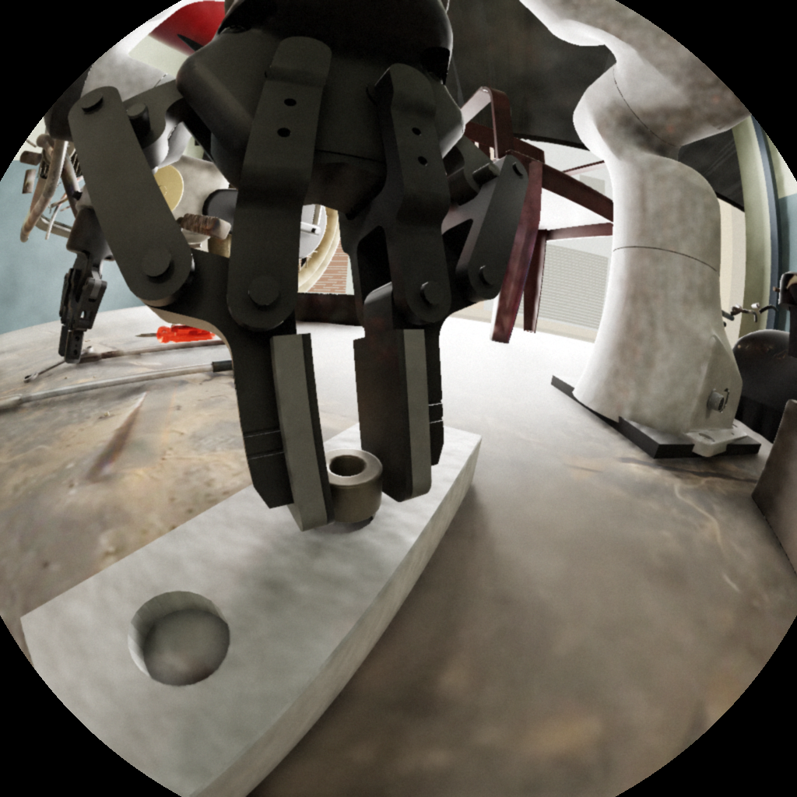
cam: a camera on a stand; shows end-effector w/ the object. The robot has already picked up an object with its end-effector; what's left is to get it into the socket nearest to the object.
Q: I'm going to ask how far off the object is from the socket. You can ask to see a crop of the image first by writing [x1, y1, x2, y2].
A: [230, 370, 440, 580]
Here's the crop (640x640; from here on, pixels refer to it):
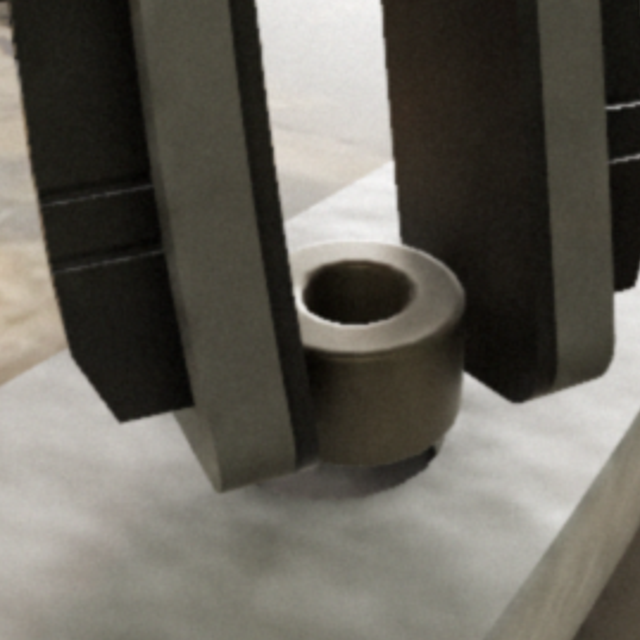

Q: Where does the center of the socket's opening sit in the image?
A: (325, 416)

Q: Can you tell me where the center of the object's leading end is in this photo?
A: (357, 399)

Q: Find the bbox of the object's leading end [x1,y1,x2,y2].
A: [252, 339, 461, 470]

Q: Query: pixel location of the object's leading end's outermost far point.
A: (355, 339)

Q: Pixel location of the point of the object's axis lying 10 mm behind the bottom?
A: (354, 298)

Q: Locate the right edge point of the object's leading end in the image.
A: (461, 397)

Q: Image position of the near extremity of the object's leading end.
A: (359, 471)

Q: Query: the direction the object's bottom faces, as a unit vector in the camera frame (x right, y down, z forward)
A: [-0.07, 0.93, 0.35]

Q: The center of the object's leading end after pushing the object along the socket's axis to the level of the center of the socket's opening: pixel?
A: (357, 426)

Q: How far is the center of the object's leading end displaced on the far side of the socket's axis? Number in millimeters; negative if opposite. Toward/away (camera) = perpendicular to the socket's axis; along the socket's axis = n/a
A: -1

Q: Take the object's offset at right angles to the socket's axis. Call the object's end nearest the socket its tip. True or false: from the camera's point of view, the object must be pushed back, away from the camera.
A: True

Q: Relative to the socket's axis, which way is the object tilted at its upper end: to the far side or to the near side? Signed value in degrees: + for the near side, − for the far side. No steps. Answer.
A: +1

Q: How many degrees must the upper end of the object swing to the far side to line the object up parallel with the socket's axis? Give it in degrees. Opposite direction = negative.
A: +1
